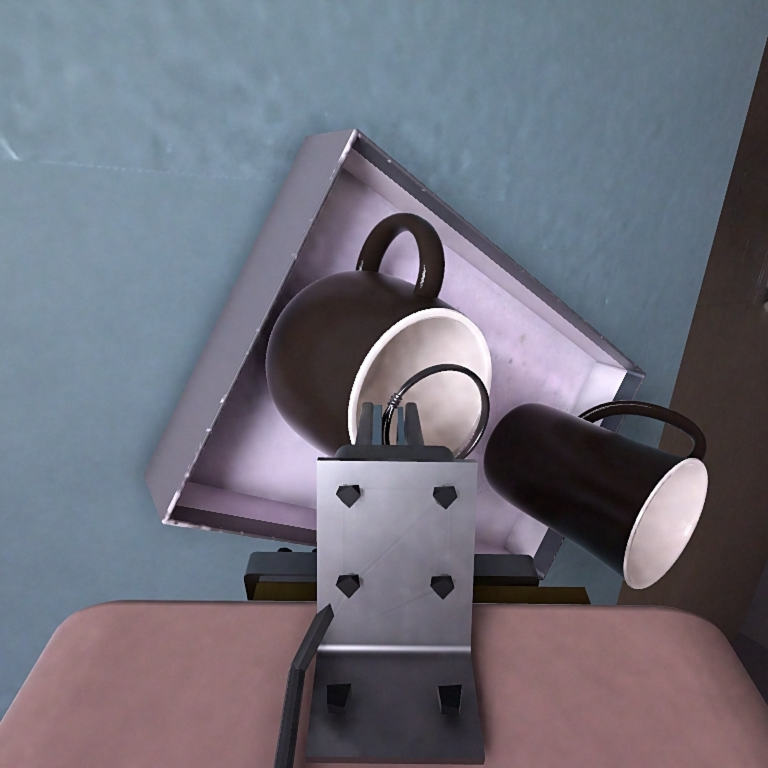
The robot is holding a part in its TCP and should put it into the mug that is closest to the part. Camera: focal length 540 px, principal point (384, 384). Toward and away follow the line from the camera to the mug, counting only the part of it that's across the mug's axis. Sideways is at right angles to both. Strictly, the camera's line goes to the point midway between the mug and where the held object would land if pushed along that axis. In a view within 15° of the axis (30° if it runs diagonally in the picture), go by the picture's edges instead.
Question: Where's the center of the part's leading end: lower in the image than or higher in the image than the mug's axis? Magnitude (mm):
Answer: lower, 6.5 mm
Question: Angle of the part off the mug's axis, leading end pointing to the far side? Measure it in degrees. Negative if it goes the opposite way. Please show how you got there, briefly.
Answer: Leading end at (432, 421)
10 mm back along its center line: (447, 432)
If it were straight, that would be at (450, 431)
The difference has a component of 1.9 px to the near side
At about 1.84 px/mm, that's 1.9 / 1.84 = 1.0 mm
Its rear end leans asin(1.0 / 10) = 6° that way, so its leading end points to the far side
Final answer: 6
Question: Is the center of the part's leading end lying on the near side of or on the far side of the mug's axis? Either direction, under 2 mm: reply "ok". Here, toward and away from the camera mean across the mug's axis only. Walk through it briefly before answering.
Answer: Leading end at (432, 421), mug at (427, 399)
Gap along the axis ≈ 10.4 mm
Pushed straight in, it lands at (415, 411)
Its miss has a component of 5.1 px to the near side
Scale that way ≈ 1.81 px/mm
Offset = 5.1 / 1.81 = 2.8 mm
Final answer: near side
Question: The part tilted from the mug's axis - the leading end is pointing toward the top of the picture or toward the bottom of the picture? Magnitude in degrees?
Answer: up, 7°
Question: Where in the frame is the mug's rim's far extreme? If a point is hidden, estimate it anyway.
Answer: (474, 424)
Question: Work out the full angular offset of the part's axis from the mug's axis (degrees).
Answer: 9°
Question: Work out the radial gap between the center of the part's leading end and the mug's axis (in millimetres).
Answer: 7.1 mm
